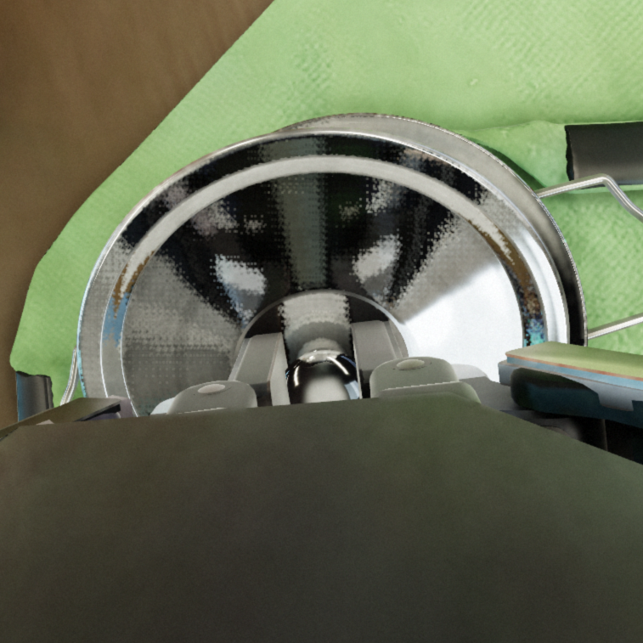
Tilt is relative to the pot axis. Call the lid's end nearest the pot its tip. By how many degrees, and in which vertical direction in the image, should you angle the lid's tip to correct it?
23° down
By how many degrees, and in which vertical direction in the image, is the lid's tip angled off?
23° up
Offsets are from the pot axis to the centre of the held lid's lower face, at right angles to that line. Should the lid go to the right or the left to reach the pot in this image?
The right
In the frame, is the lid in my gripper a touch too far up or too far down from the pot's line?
down
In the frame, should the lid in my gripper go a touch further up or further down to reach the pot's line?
up
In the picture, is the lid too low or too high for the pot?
It's too low in the picture.
